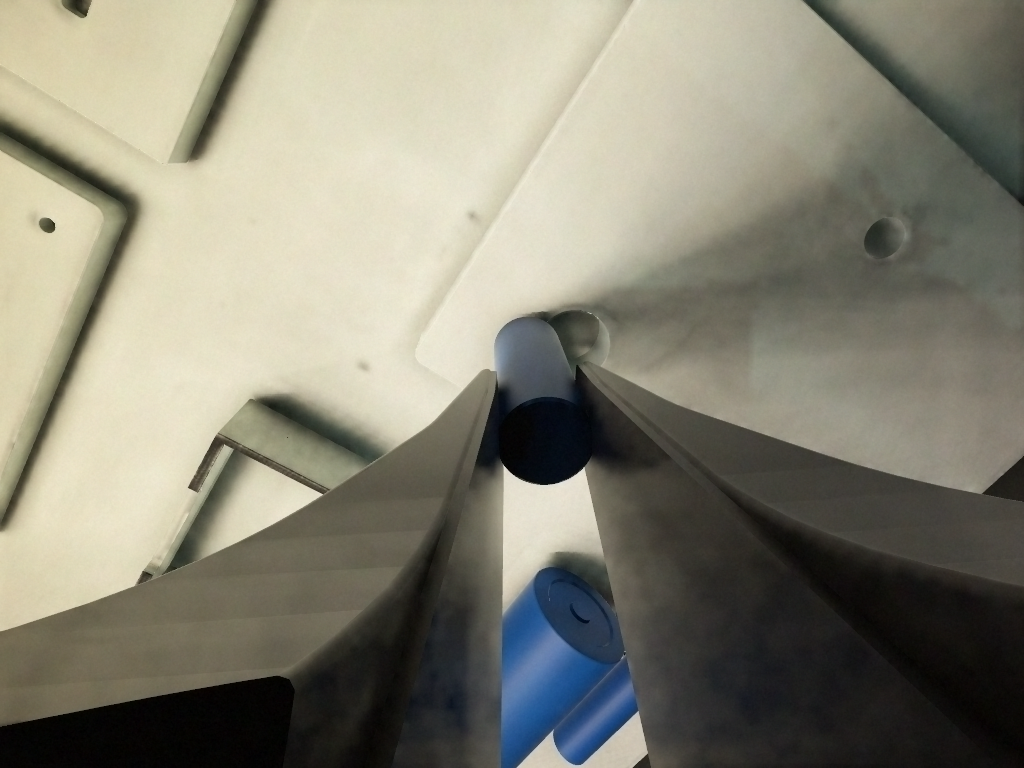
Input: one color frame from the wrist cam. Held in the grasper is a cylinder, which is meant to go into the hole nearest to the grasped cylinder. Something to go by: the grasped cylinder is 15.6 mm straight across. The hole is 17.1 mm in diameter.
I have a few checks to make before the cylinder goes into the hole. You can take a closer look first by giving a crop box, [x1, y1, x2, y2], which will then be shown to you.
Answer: [400, 210, 700, 510]
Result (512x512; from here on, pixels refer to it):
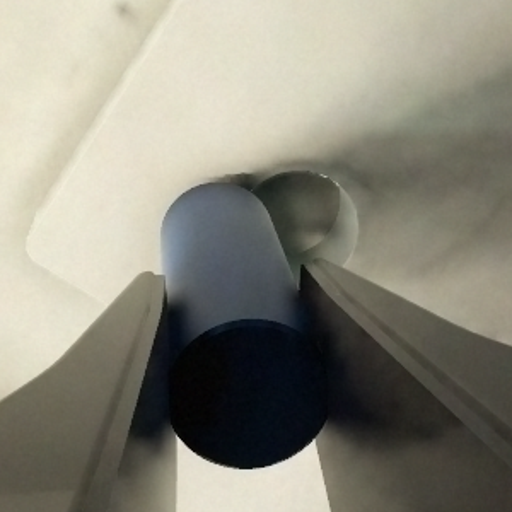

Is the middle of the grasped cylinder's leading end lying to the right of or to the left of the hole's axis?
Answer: left

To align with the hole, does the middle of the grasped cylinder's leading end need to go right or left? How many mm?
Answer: right, 10.7 mm

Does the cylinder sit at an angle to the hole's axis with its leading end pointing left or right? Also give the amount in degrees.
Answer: left, 1°

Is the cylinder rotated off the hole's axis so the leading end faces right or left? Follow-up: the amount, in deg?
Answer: left, 1°

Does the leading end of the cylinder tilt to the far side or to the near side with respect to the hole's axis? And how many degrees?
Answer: far side, 1°

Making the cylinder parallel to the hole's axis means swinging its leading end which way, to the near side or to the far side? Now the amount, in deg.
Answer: near side, 1°

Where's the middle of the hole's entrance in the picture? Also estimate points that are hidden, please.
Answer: [295, 231]

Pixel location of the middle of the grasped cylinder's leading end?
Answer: [216, 235]

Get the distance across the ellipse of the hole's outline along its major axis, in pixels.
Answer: 124 px

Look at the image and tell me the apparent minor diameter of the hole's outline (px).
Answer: 115 px

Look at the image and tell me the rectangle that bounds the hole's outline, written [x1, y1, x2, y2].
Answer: [234, 171, 357, 288]

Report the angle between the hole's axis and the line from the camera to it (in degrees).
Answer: 20°

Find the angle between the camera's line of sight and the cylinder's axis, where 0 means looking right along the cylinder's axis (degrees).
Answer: 18°

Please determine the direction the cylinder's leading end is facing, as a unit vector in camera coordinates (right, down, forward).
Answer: [-0.04, -0.36, 0.93]

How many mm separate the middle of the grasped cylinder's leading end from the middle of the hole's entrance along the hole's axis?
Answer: 1.0 mm

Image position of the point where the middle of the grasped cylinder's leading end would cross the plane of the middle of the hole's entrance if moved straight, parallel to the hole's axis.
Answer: [216, 233]
